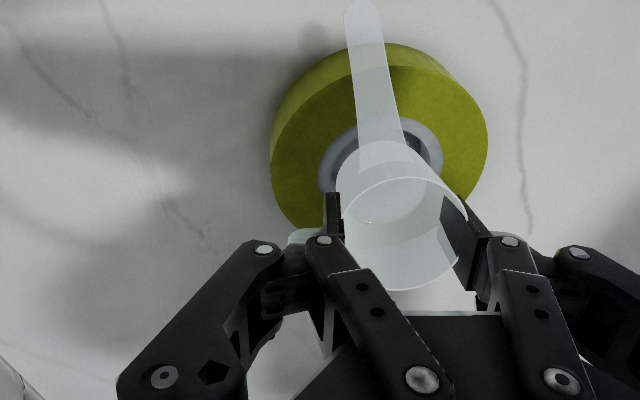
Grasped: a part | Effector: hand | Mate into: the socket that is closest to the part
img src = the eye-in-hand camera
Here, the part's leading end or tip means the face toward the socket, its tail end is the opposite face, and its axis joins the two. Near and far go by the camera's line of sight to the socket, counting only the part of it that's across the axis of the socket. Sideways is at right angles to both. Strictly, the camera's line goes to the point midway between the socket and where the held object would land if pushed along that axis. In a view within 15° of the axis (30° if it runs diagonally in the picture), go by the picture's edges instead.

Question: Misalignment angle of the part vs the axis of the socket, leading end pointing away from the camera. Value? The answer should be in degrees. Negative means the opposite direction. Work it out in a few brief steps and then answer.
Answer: If it were straight, the part would be seen about 40° from end-on
It's seen about 25° from end-on
Its tail end leans 40 - 25 = 15° towards the camera, so its leading end points away from the camera
Answer: 15

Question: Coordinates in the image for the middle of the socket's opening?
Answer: [380, 173]

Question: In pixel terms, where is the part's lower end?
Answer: [381, 184]

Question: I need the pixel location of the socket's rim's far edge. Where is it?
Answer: [393, 208]

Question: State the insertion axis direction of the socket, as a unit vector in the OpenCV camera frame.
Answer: [-0.11, -0.63, 0.77]

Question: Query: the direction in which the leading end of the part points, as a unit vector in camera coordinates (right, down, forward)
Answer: [-0.01, -0.43, 0.90]

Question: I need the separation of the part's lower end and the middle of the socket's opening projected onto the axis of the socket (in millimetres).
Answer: 7.9 mm

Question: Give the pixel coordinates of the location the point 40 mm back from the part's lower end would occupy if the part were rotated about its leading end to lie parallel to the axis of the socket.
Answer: [405, 245]

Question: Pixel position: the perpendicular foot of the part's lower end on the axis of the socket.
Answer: [384, 183]

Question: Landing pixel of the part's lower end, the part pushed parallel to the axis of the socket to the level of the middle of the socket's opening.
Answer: [378, 174]

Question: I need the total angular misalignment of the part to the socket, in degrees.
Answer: 15°
